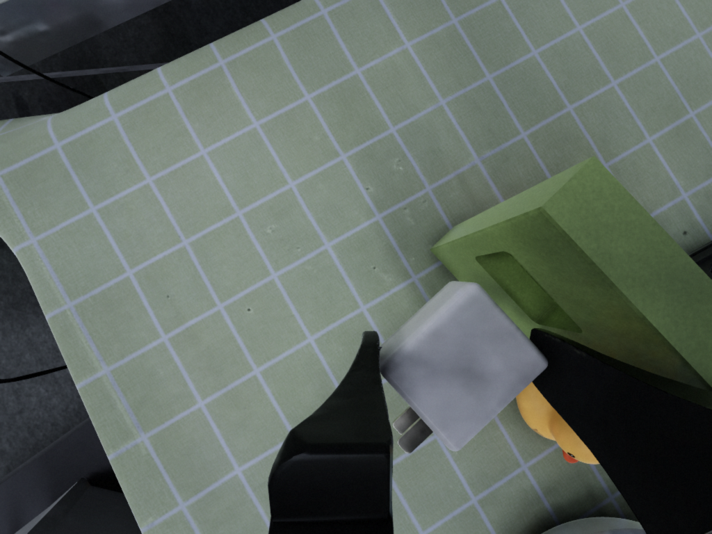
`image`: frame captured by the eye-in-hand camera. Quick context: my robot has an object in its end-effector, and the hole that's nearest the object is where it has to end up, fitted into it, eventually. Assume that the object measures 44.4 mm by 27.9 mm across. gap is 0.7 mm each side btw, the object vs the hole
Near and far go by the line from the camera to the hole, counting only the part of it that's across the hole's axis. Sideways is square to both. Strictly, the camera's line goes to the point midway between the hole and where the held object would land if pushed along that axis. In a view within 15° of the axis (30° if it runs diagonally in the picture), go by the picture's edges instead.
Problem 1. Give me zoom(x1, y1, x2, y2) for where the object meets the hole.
zoom(342, 164, 712, 534)
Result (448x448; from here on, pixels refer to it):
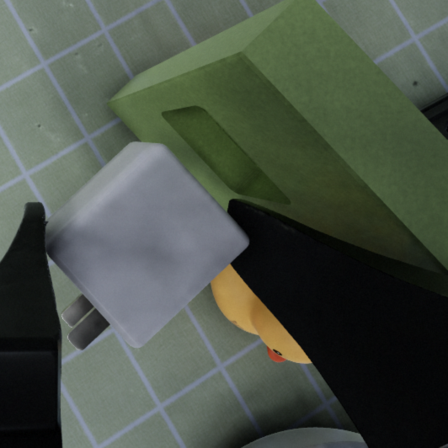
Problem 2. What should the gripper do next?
Move the object 4.1 mm away from the viewer. Then slide it straight in.
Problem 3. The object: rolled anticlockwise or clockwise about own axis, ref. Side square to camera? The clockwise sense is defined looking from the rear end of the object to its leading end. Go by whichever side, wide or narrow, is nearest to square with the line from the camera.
Clockwise
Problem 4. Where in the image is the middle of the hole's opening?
(218, 153)
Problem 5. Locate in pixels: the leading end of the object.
(188, 183)
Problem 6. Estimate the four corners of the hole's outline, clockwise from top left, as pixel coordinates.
(158, 112), (200, 104), (296, 206), (233, 193)
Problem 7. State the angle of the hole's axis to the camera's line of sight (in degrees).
67
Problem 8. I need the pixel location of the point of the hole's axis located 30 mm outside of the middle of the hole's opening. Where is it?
(162, 209)
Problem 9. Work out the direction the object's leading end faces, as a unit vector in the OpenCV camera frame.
[0.74, -0.67, 0.03]
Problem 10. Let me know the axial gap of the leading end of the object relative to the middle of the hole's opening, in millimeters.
17.4
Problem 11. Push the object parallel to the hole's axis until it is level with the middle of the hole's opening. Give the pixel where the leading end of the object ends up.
(222, 150)
